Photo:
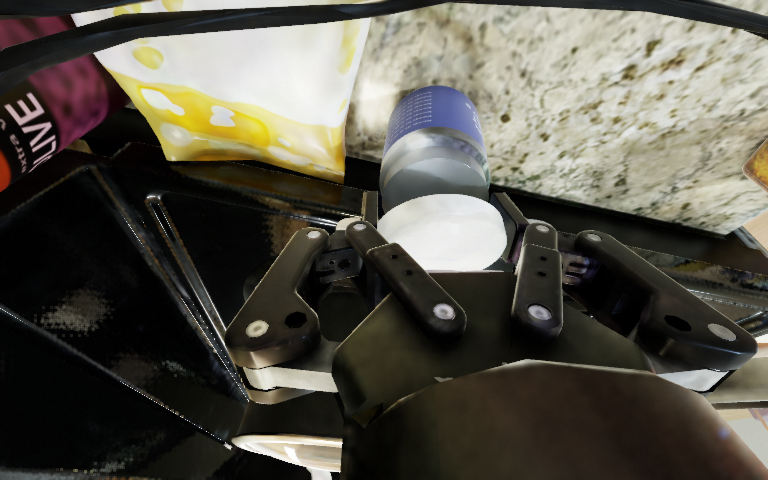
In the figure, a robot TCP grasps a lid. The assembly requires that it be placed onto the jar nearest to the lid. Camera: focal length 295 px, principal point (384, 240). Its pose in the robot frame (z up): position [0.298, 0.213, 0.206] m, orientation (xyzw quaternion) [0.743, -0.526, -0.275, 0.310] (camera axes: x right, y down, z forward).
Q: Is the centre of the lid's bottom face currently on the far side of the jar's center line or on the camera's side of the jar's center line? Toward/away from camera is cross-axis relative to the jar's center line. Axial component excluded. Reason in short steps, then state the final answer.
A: Leading end at (436, 235), jar at (434, 204)
Gap along the axis ≈ 19.4 mm
Pushed straight on, it lands at (435, 210)
Its miss has a component of 5.9 px away from the camera
Scale that way ≈ 1.32 px/mm
Offset = 5.9 / 1.32 = 4.5 mm
Final answer: Far side
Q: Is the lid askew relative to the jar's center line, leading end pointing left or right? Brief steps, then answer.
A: Leading end at (436, 235)
10 mm back along its center line: (438, 252)
If it were straight, that would be at (437, 250)
The difference has a component of 1.4 px right
At about 2.03 px/mm, that's 1.4 / 2.03 = 0.7 mm
Its tail end leans asin(0.7 / 10) = 4° that way, so its leading end points left
Final answer: Left
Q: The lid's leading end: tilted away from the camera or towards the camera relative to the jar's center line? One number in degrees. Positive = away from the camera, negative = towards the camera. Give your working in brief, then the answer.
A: Leading end at (436, 235)
10 mm back along its center line: (438, 252)
If it were straight, that would be at (437, 250)
The difference has a component of 2.0 px away from the camera
At about 1.26 px/mm, that's 2.0 / 1.26 = 1.6 mm
Its tail end leans asin(1.6 / 10) = 9° that way, so its leading end points towards the camera
Final answer: -9
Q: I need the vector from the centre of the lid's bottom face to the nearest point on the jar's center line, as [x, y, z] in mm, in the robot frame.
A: [3.7, 2.6, 0.0]
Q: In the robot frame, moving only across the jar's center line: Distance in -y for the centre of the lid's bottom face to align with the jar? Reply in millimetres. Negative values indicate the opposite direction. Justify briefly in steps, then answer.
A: Move right ≈ -0.6 mm, along [0.45, -0.89, 0.00]
Move away from the camera ≈ -4.5 mm, along [-0.89, -0.45, 0.00]
y: -0.6 × -0.89 + -4.5 × -0.45 = 2.6 mm
Final answer: -2.6
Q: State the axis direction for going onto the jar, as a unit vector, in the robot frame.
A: [0.00, 0.00, -1.00]
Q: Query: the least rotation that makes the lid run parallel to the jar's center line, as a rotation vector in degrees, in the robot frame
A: [-8, 7, 0]
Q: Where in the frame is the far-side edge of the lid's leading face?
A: (437, 265)
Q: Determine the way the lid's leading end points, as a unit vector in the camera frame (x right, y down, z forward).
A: [-0.01, -0.84, 0.54]
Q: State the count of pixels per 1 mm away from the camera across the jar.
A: 1.4
